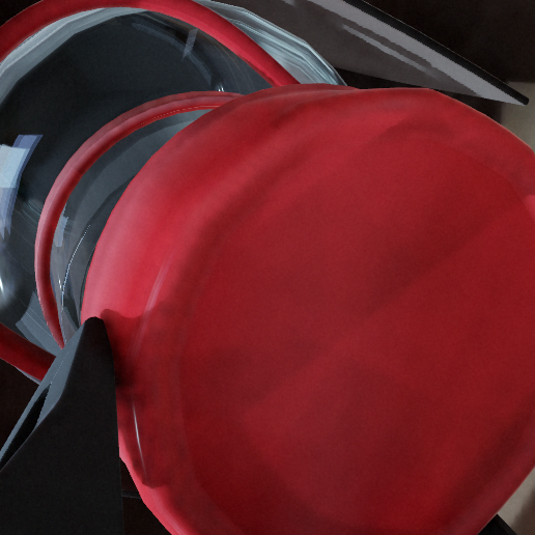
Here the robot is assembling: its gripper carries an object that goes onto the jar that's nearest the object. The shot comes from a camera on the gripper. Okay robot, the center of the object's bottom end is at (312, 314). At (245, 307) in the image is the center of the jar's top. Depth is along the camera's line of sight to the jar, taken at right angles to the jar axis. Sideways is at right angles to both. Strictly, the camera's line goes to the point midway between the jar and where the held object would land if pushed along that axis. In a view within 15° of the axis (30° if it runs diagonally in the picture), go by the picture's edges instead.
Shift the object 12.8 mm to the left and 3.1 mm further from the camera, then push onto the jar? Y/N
No. Tilt the object's rear end 9.0° to the left and 4.9° further from the camera, pivoting on its leading end. Then make that move, and guide it straight on.

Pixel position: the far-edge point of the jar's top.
(330, 410)

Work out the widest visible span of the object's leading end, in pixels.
453 px

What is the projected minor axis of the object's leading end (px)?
390 px

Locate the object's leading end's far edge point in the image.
(418, 447)

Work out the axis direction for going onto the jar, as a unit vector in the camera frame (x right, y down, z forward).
[-0.37, -0.35, 0.86]

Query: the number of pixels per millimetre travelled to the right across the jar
3.6

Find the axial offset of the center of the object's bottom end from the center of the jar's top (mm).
28.2 mm

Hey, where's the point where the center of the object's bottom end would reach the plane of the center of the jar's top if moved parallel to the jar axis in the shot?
(275, 271)

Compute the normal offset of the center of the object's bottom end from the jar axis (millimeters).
13.2 mm
